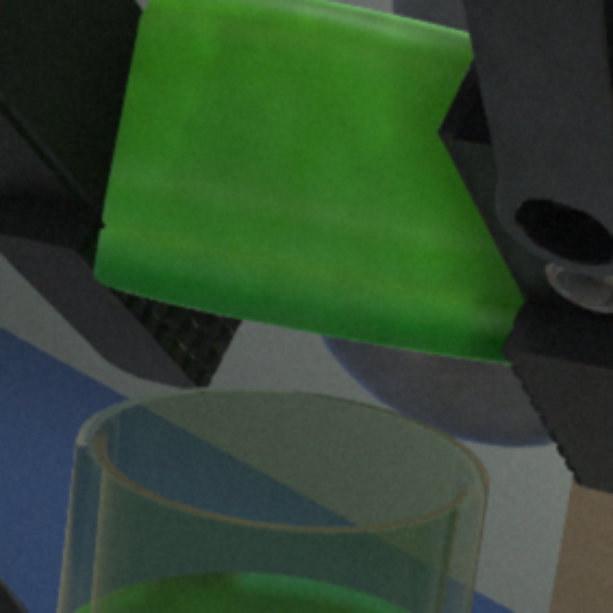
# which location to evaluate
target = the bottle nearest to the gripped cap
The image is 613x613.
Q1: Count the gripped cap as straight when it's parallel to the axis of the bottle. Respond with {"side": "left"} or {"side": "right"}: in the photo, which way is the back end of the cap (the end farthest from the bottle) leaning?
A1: {"side": "right"}
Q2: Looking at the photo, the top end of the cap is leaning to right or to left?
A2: right
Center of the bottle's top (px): (290, 455)
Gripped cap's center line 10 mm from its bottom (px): (371, 166)
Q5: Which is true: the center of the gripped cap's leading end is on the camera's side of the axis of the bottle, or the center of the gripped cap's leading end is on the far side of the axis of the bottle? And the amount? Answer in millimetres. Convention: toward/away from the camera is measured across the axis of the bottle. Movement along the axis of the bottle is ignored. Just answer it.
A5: 4.5 mm to the far side
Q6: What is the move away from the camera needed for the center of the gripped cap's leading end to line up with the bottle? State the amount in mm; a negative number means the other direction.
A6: -4.5
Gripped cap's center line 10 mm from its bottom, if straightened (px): (363, 168)
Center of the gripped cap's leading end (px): (344, 323)
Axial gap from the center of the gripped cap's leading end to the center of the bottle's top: 7.6 mm
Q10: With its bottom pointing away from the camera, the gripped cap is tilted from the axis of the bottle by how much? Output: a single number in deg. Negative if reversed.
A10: -13
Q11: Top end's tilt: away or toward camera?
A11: away
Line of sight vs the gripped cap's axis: 87 degrees
